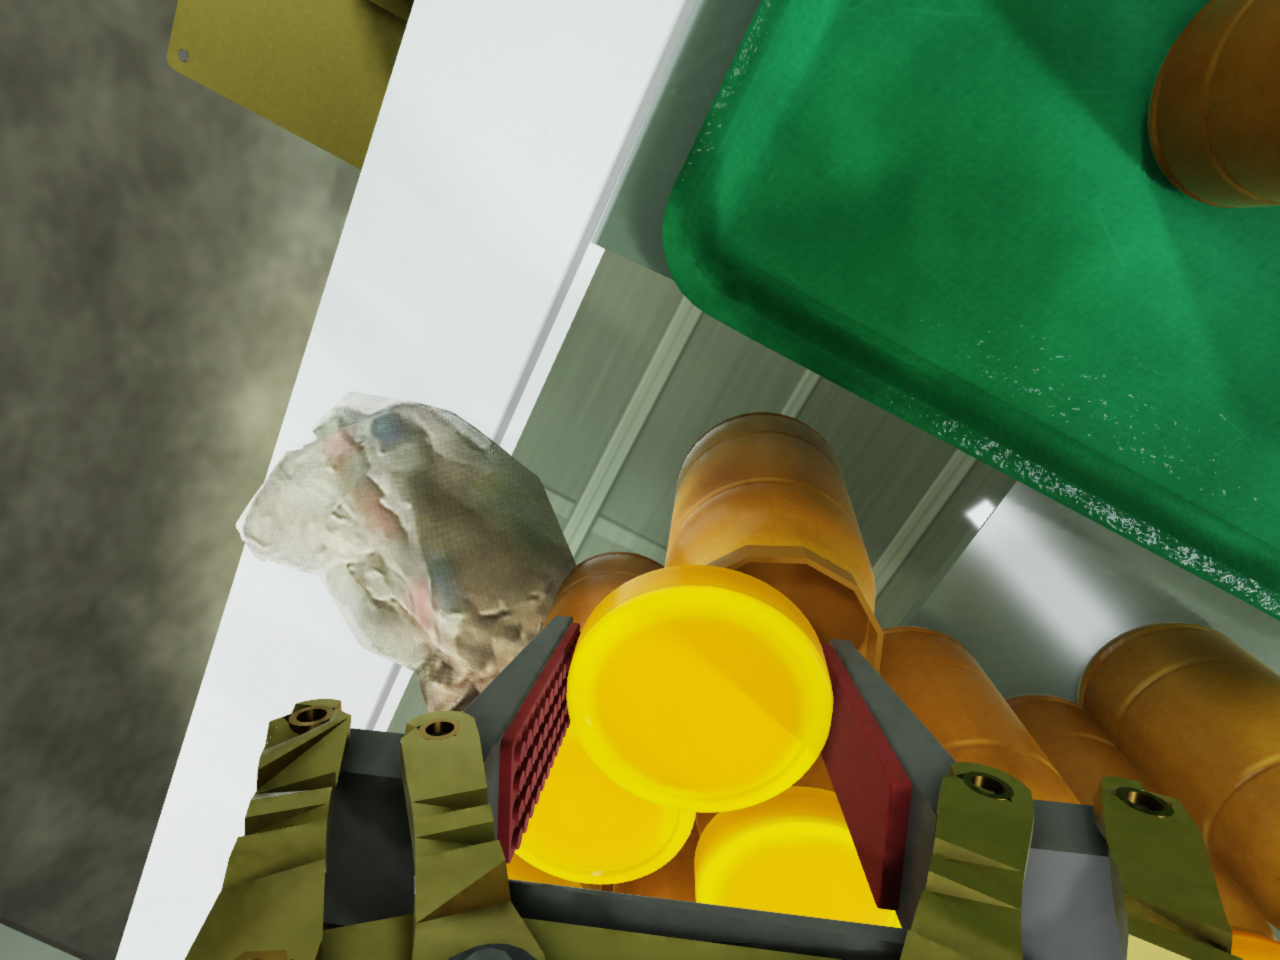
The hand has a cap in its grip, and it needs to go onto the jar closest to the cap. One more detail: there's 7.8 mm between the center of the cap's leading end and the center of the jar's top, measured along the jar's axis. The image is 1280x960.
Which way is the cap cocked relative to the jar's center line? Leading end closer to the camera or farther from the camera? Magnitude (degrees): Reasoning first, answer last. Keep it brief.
If it were straight, the cap would be seen about 35° from end-on
It's seen about 36° from end-on
Its back end leans 36 - 35 = 1° farther from the camera, so its leading end points closer to the camera
Final answer: 1° closer
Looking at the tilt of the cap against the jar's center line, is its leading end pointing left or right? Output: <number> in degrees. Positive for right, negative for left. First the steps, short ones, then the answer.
Leading end at (697, 679)
10 mm back along its center line: (696, 707)
If it were straight, that would be at (697, 706)
The difference has a component of 0.6 px left
At about 4.58 px/mm, that's 0.6 / 4.58 = 0.1 mm
Its back end leans asin(0.1 / 10) = 1° that way, so its leading end points right
Final answer: 1
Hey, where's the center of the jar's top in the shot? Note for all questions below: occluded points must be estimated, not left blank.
(772, 653)
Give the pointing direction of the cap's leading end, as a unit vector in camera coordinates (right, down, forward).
[0.11, -0.30, 0.95]
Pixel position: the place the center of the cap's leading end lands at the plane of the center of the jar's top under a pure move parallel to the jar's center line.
(697, 660)
